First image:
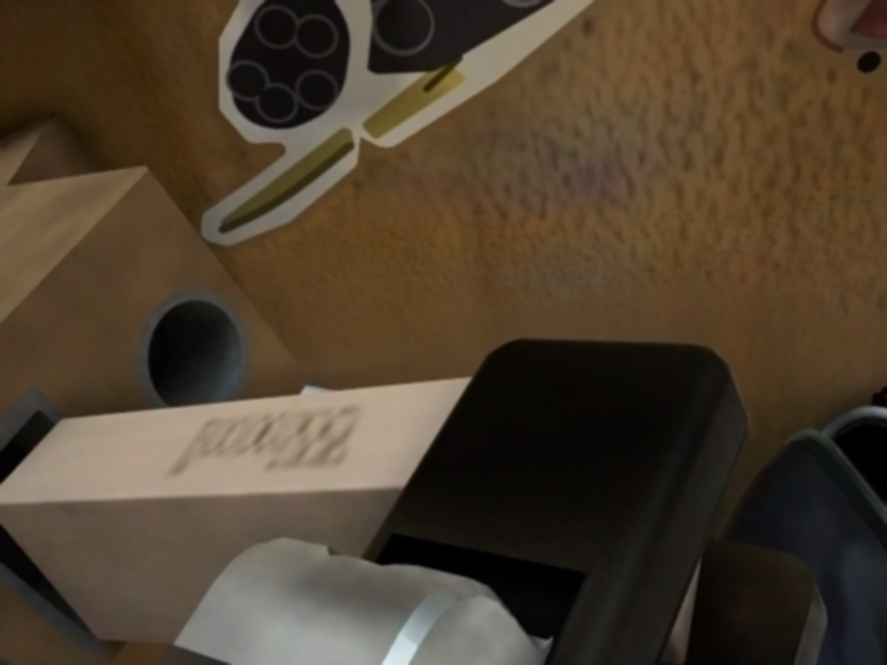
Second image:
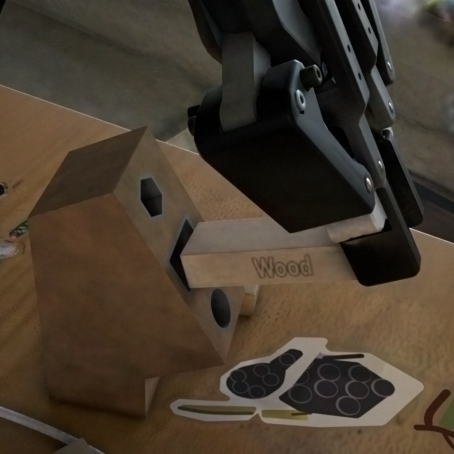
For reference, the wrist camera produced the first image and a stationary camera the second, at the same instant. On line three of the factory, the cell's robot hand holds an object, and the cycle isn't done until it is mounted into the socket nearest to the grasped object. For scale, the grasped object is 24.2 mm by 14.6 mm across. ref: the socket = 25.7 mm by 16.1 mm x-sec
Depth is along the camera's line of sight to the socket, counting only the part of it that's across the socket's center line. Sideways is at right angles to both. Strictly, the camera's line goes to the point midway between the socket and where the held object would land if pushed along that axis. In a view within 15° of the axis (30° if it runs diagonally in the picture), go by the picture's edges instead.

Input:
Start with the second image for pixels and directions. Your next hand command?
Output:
Tilt the object's tail end 10° toward the top of the picture and 6° nearer to the camera, pivoting on its leading end. Roll it 8° anticlockwise, as seen from its tail end. Then slide it straight in.
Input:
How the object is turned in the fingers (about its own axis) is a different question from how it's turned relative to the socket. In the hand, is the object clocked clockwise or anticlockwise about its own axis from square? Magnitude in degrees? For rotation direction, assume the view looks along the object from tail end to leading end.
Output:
Clockwise, 7°
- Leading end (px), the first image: (79, 529)
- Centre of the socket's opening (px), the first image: (64, 524)
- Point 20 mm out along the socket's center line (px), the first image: (160, 547)
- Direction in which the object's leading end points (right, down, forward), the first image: [-0.86, 0.11, 0.50]
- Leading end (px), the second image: (193, 254)
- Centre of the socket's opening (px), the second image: (187, 255)
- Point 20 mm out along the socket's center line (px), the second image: (233, 243)
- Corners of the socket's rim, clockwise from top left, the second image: (186, 218), (204, 249), (189, 293), (169, 261)
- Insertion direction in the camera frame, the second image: [-0.88, 0.23, 0.42]
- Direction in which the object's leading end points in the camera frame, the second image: [-0.94, 0.07, 0.33]
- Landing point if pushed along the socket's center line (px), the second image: (187, 256)
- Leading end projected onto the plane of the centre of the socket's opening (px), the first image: (67, 526)
